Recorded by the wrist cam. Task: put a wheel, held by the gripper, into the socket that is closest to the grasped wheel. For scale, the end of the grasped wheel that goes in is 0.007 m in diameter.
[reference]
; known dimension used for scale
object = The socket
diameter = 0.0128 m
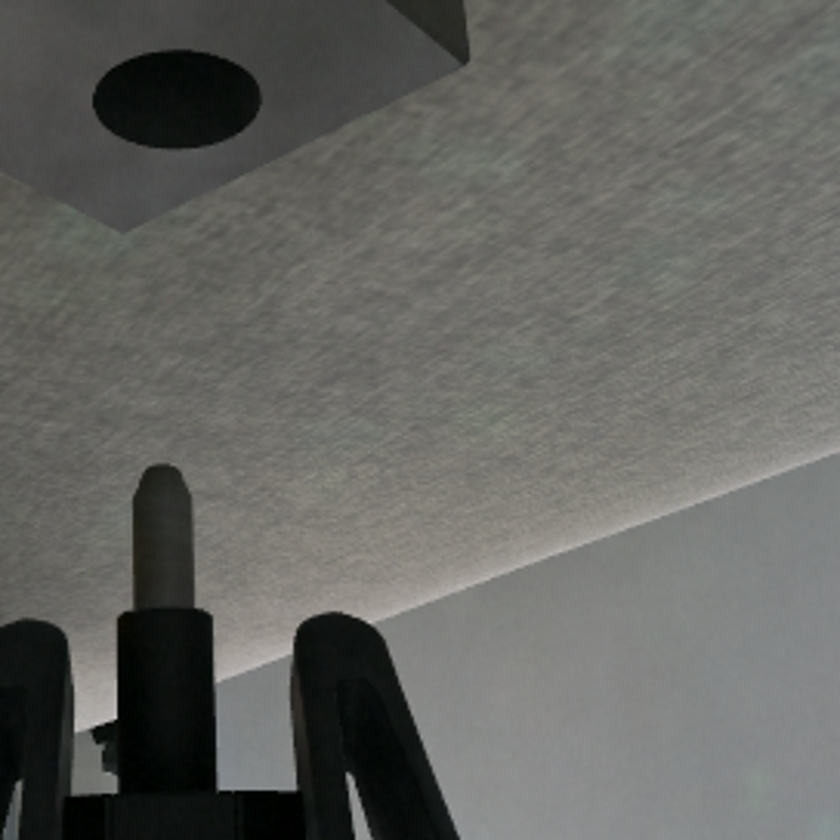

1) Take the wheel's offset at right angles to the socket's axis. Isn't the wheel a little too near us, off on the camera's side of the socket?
No
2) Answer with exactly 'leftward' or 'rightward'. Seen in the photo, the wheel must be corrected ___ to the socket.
rightward
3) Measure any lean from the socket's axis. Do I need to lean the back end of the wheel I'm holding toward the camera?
Yes.
